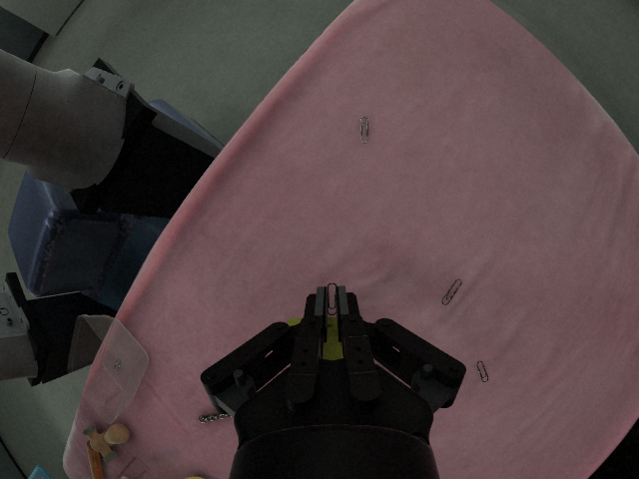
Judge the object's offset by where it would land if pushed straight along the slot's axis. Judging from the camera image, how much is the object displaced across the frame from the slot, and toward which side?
6 mm toward the right
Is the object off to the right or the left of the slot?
It's off to the right.
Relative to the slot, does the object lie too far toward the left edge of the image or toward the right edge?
It lies too far toward the right edge.
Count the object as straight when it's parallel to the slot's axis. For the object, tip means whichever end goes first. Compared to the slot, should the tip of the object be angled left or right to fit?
Right.
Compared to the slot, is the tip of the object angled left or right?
Left.
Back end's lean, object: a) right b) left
a
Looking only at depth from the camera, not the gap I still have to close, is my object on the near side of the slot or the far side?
It's on the far side.
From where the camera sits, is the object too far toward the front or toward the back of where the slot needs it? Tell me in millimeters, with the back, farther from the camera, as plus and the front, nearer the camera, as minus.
+9 mm
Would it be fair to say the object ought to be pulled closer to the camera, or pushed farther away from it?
pulled
